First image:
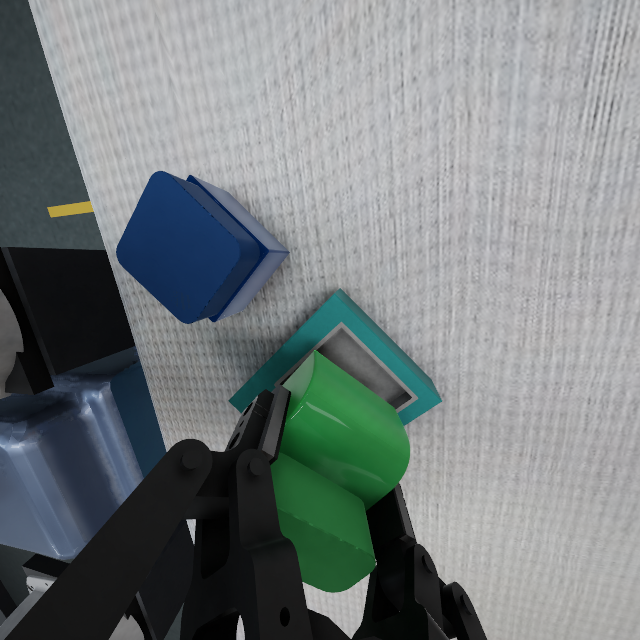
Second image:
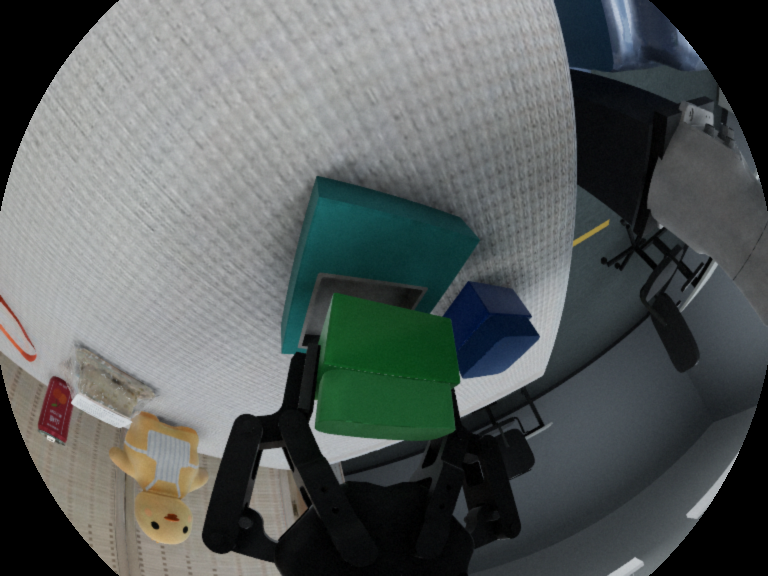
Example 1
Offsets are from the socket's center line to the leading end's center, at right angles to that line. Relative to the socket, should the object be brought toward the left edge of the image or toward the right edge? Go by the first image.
It should be brought toward the right edge.

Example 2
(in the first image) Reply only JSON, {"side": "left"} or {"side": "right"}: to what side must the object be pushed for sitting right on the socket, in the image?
{"side": "right"}

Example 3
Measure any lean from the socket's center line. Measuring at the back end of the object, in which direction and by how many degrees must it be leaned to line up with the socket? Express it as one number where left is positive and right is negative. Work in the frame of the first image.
+15°

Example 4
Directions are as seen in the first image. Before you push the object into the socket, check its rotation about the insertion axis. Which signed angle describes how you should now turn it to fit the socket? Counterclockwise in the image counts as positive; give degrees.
-4°

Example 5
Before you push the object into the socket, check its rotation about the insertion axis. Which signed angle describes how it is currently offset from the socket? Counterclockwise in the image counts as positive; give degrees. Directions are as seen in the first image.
+4°

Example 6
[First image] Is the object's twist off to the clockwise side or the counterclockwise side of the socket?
counterclockwise

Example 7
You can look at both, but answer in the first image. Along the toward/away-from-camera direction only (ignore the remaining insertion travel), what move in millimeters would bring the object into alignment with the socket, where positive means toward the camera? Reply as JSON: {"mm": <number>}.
{"mm": 7}

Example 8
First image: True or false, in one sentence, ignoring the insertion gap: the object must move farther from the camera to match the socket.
False, it must not move farther from the camera.
